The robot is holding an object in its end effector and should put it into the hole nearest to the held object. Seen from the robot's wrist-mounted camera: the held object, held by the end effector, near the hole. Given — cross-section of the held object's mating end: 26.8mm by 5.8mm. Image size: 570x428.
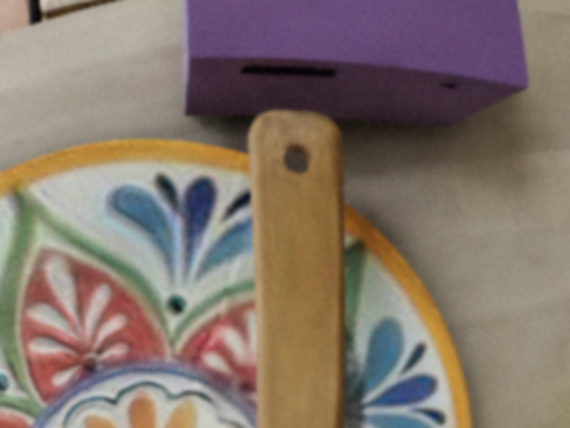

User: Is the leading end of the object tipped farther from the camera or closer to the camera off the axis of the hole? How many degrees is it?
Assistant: Farther, 8 deg
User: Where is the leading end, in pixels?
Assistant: (293, 114)
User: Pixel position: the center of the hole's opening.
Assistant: (290, 70)
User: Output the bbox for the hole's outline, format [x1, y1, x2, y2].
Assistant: [240, 65, 340, 77]
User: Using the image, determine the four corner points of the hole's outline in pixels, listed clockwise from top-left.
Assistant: (243, 65), (340, 69), (333, 77), (240, 73)
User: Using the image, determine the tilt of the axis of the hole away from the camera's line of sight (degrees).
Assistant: 70 deg
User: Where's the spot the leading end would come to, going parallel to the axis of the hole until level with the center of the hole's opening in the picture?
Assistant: (291, 68)
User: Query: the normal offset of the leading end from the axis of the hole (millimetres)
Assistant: 2.7 mm
